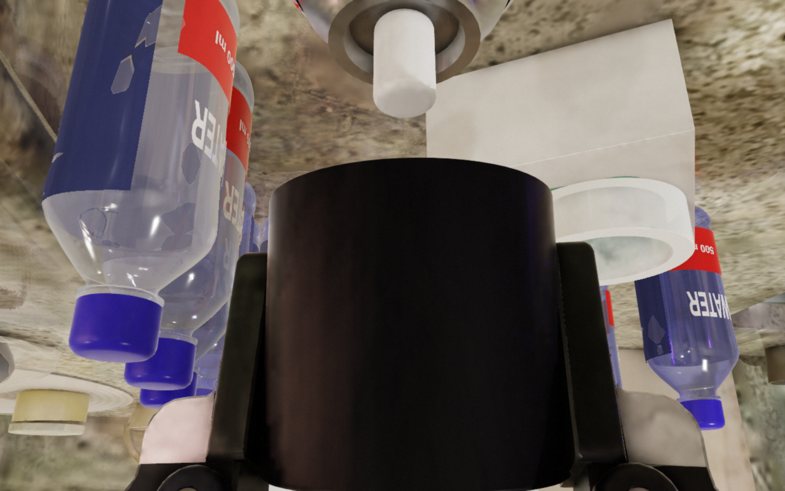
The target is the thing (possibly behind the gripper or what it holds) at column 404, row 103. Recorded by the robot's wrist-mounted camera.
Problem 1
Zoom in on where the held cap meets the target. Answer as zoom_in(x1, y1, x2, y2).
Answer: zoom_in(210, 40, 630, 460)
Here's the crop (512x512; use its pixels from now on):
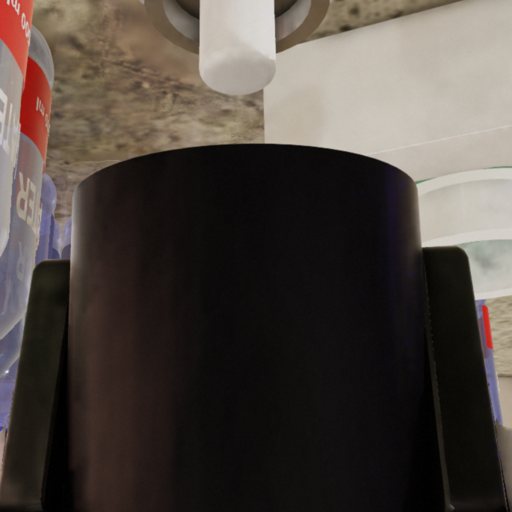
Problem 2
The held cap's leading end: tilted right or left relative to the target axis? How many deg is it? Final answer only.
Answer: 0°
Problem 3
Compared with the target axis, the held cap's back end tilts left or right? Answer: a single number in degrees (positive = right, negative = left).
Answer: 0
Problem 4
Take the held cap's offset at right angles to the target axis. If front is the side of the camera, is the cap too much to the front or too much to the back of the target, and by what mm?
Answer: Too much to the back, 5.3 mm.
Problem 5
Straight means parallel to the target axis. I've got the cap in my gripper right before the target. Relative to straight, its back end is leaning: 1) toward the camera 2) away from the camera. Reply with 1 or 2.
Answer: 2
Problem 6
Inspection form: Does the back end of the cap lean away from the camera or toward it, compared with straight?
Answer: The back end leans 9° away from the camera.
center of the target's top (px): (237, 77)
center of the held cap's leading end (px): (244, 203)
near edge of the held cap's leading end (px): (244, 141)
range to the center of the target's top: 12.3 cm
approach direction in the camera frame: [0.00, -0.93, 0.37]
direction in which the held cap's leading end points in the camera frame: [-0.01, -0.97, 0.23]
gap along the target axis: 19.1 mm
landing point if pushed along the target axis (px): (242, 96)
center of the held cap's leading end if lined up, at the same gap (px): (238, 187)
